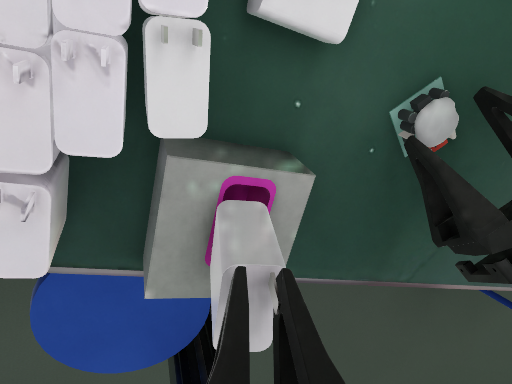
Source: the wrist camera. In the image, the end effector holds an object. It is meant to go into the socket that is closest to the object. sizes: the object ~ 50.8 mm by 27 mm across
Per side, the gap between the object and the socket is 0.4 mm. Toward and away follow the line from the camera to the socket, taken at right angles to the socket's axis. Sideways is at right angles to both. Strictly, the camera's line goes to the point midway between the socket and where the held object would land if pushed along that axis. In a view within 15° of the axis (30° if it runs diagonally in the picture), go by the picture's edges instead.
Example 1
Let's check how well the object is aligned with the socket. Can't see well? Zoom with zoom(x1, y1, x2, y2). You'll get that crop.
zoom(120, 120, 370, 370)
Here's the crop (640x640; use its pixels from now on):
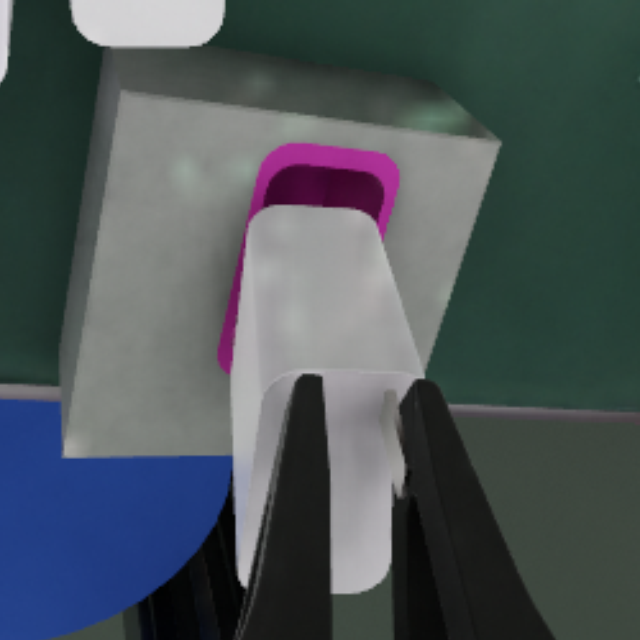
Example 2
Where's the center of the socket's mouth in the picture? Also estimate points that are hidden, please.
[307, 269]
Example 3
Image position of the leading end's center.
[301, 308]
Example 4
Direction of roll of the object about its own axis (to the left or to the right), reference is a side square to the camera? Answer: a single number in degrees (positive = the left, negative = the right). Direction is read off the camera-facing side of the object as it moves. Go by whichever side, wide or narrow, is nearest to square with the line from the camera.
-14.3
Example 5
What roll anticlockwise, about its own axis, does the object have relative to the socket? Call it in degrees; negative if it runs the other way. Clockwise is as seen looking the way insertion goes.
6.4
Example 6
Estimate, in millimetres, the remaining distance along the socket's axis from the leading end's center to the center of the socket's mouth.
14.1 mm
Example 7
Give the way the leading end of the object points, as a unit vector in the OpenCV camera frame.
[-0.14, -0.47, 0.87]
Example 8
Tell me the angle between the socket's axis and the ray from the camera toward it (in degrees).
34.7°
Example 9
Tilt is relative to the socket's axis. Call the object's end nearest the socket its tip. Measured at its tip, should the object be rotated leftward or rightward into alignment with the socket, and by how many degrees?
Leftward, 9.5°
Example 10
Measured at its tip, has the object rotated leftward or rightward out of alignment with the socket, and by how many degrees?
Rightward, 9.5°
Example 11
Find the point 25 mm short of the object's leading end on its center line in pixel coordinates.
[313, 386]
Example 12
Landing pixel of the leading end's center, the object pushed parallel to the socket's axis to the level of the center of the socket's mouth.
[286, 274]
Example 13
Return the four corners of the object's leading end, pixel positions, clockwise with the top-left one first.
[250, 201], [382, 210], [345, 401], [228, 398]
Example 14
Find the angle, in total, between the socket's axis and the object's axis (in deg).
9.6°
